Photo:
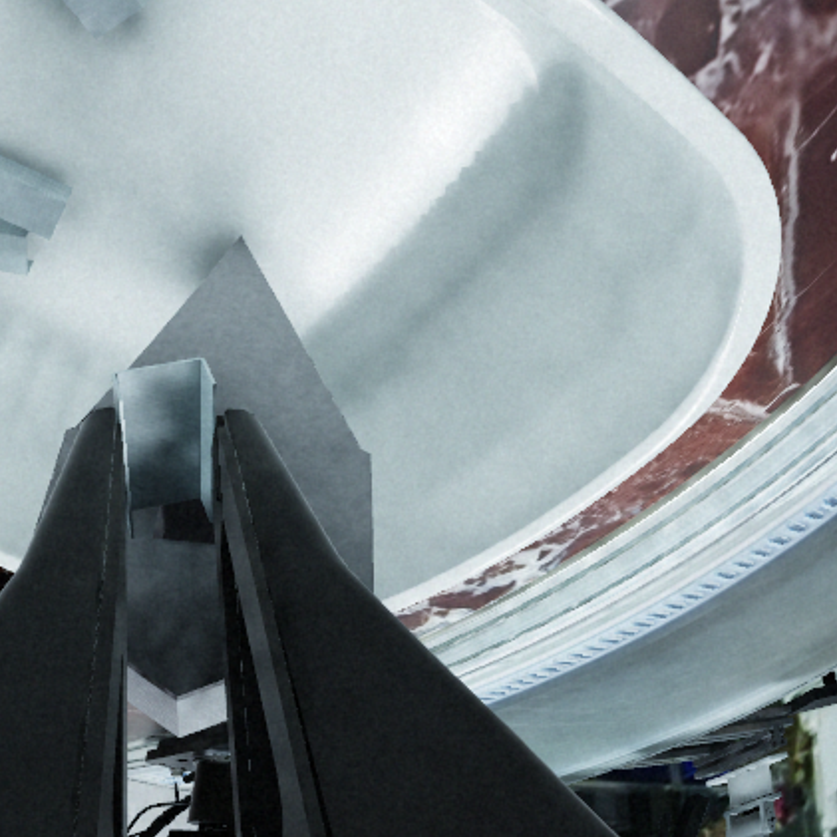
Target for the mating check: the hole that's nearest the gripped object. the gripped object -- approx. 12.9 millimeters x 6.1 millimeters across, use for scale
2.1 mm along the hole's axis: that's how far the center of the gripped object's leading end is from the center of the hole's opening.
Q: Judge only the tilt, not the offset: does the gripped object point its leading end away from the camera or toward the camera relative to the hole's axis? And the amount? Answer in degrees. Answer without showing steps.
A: 10° toward

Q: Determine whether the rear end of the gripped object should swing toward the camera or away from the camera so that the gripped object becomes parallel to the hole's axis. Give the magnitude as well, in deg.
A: 10° toward

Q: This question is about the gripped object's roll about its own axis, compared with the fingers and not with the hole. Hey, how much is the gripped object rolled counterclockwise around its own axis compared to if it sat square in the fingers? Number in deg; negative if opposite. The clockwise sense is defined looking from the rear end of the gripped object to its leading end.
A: 11

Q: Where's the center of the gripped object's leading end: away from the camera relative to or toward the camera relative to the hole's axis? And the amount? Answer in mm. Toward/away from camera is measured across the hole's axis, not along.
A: 0.4 mm toward

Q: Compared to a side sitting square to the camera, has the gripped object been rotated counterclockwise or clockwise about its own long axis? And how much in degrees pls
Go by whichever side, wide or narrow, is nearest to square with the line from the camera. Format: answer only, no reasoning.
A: 12° counterclockwise

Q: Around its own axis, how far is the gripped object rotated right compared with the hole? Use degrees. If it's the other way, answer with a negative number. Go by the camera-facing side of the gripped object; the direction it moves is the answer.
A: 22

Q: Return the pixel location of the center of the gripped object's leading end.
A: (167, 516)

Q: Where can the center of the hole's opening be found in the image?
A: (206, 519)

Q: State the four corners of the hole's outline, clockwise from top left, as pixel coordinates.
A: (161, 492), (257, 500), (252, 547), (152, 538)

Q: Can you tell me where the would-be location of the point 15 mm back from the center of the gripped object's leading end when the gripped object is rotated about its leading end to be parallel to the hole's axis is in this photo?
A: (165, 465)

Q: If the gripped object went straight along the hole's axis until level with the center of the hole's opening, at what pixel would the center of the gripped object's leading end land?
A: (168, 522)

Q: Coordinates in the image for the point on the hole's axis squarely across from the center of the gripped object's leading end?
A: (206, 513)
